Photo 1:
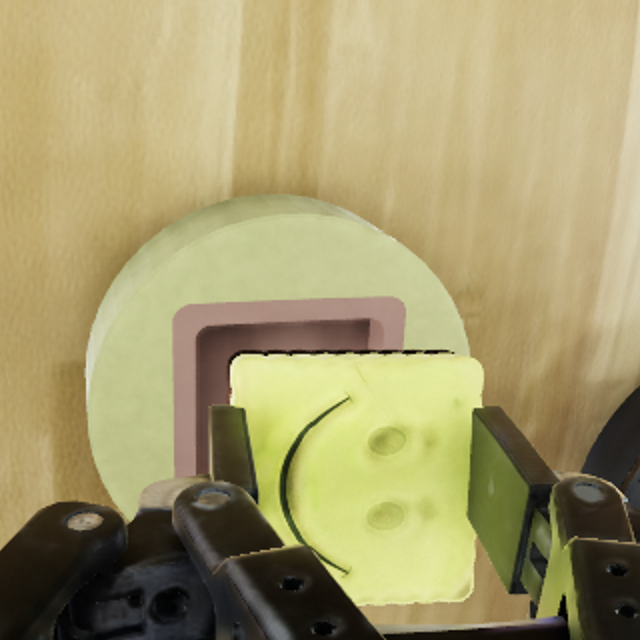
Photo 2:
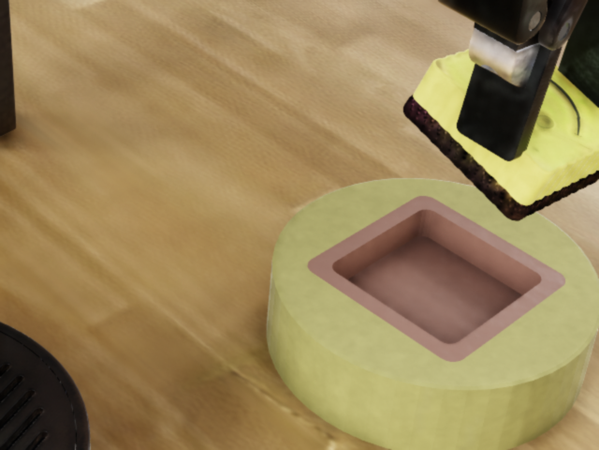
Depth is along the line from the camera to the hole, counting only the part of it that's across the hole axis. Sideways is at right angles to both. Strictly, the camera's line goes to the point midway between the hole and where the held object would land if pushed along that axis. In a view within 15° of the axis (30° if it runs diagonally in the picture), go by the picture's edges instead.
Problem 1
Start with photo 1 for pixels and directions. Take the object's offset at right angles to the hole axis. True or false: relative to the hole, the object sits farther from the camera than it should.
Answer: False
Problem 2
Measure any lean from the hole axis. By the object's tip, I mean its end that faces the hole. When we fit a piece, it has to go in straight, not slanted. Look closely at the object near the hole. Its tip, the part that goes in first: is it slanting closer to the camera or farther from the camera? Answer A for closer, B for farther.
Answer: B
